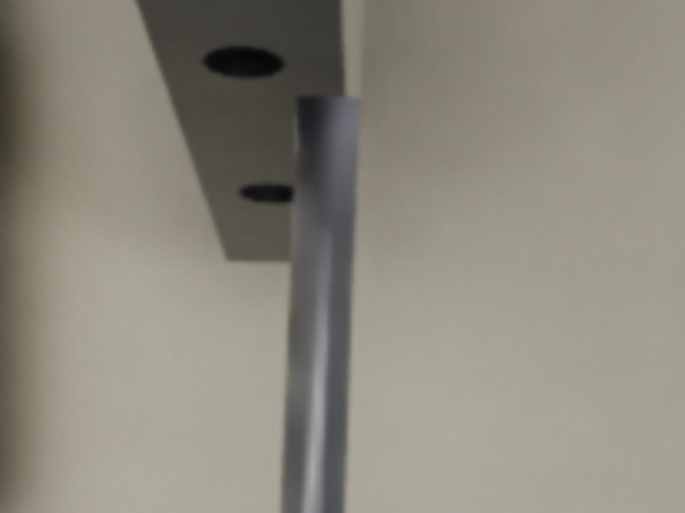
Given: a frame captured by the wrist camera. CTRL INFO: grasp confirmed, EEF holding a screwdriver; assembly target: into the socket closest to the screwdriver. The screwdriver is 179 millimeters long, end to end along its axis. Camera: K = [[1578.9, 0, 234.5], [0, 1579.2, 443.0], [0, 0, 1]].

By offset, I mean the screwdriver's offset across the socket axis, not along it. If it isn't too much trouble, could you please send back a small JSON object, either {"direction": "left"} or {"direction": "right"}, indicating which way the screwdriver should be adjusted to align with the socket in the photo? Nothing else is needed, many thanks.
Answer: {"direction": "left"}
